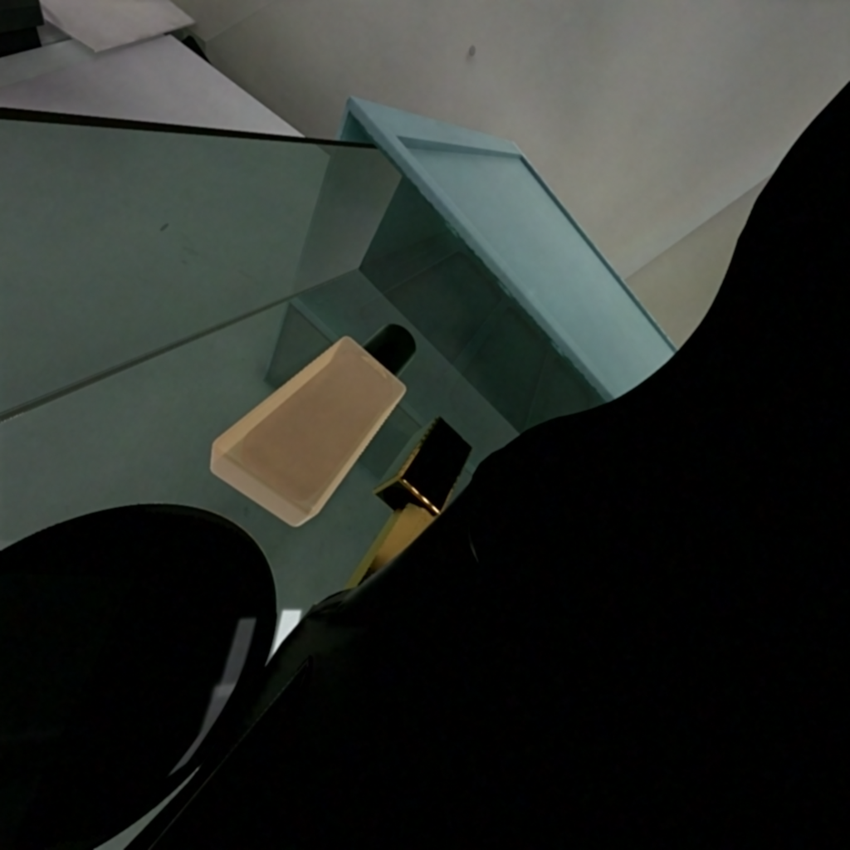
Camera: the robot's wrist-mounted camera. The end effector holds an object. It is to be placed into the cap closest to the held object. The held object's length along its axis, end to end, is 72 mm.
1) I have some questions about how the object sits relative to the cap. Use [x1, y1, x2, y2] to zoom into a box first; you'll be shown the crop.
[330, 440, 480, 590]
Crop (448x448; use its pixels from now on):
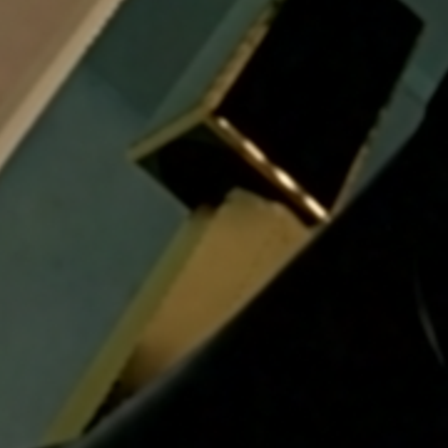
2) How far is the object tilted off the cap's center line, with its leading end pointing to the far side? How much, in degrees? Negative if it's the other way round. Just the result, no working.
+1.6
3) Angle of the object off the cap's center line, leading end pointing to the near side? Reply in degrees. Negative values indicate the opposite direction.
-1.6
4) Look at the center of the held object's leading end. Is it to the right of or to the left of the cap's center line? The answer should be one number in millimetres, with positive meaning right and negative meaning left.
+6.9
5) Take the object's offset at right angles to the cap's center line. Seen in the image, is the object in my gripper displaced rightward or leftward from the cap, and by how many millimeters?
Rightward, 6.9 mm
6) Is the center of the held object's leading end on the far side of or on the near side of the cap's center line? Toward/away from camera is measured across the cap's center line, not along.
Near side
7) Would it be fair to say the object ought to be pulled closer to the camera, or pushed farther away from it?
pushed
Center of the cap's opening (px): (222,191)
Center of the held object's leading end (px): (260,236)
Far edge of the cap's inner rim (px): (206,221)
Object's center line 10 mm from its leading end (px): (221,306)
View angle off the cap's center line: 62.1°
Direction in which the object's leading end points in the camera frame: [0.43, -0.57, 0.70]
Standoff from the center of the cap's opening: 4.3 mm
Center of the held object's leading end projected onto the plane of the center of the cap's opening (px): (276,207)
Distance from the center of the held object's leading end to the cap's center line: 7.8 mm
